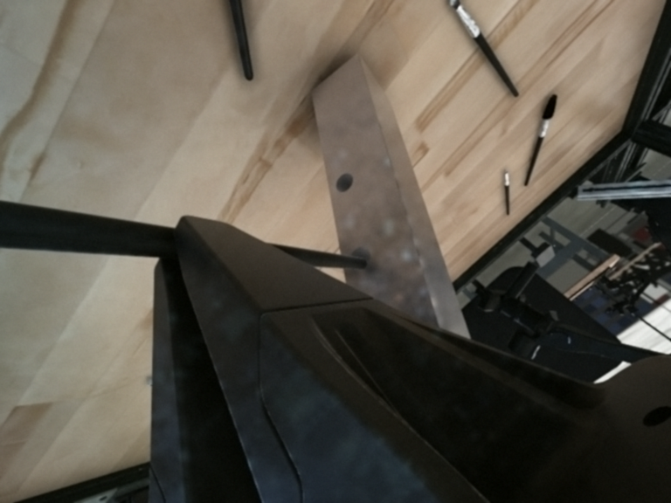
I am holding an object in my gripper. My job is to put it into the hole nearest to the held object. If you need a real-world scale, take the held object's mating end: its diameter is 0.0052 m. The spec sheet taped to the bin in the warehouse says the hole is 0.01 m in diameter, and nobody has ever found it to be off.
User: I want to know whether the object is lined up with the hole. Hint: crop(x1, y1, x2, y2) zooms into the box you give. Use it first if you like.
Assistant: crop(310, 210, 410, 310)
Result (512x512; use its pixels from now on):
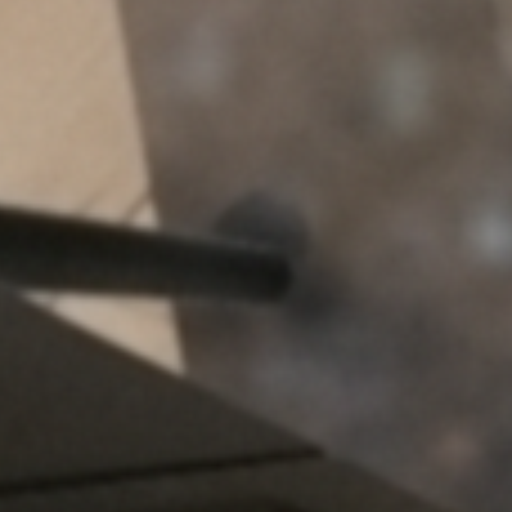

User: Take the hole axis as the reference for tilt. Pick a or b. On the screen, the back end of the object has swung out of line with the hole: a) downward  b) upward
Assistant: a

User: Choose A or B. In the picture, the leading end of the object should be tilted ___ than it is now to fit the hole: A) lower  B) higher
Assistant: A

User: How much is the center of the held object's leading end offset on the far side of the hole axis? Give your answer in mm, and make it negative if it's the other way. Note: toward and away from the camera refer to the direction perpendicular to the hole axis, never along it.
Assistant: -3.7

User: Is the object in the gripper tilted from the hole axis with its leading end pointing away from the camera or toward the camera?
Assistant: away

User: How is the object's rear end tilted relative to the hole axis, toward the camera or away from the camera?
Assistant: toward

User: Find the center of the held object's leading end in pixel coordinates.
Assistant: [279, 278]

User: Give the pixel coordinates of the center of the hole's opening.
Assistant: [257, 247]

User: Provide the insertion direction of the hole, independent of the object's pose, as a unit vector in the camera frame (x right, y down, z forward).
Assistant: [0.58, 0.24, 0.78]

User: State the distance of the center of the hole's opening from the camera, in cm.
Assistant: 12.4 cm

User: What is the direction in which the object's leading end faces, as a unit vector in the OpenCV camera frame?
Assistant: [0.56, 0.09, 0.82]

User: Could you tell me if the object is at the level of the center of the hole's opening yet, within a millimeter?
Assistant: yes

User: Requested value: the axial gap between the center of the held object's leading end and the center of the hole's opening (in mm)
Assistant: 0.6 mm

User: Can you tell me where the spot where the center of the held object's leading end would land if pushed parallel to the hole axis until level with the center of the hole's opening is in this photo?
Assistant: [283, 279]

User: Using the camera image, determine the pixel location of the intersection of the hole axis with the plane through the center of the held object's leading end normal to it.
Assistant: [253, 246]
